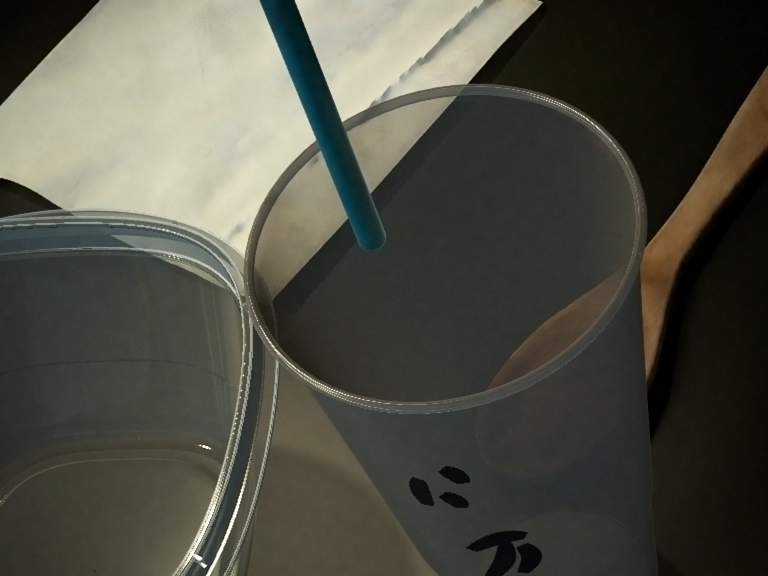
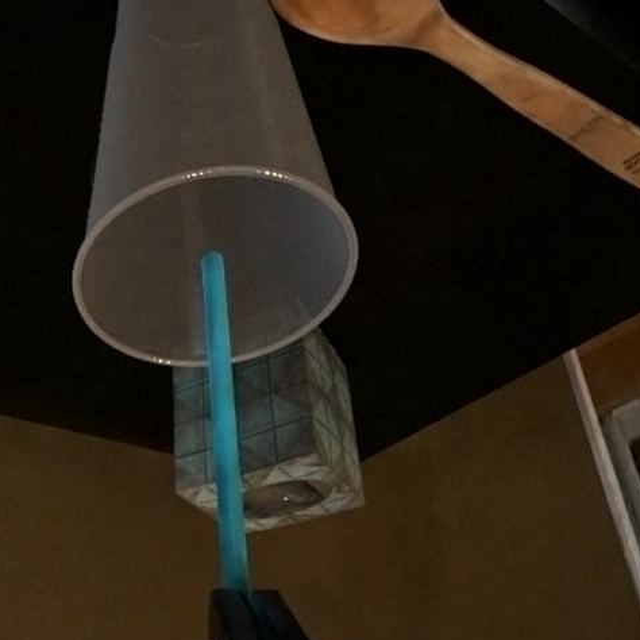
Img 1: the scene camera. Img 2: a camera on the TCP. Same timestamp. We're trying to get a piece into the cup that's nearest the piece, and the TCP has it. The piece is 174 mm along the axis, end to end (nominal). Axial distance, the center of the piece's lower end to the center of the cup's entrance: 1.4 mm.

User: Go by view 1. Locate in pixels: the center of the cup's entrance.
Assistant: (440, 236)

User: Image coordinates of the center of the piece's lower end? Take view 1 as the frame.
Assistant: (373, 241)

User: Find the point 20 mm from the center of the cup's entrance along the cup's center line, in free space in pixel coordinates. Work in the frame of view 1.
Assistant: (421, 182)

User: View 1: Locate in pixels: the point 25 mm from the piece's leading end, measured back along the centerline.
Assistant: (346, 174)

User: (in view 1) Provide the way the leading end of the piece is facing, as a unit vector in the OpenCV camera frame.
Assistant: [0.24, 0.59, 0.77]

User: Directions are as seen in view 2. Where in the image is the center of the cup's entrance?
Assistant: (211, 287)

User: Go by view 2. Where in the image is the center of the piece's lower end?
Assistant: (211, 257)

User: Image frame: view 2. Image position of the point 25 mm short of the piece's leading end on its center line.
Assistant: (216, 319)

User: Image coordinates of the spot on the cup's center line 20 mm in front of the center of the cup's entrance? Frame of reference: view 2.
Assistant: (215, 334)

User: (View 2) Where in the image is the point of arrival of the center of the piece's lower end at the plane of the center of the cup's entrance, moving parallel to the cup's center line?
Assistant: (211, 254)

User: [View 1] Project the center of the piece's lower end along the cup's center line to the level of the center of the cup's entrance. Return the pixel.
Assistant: (374, 245)

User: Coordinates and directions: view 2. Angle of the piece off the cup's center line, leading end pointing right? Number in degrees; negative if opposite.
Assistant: 0.3

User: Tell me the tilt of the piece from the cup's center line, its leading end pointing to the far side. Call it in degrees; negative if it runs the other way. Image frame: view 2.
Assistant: 0.4

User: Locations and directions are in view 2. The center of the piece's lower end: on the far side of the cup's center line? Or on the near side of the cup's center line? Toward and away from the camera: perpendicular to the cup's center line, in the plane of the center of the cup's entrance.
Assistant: near side

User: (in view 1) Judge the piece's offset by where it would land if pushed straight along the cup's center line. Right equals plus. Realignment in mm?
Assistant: 15 mm
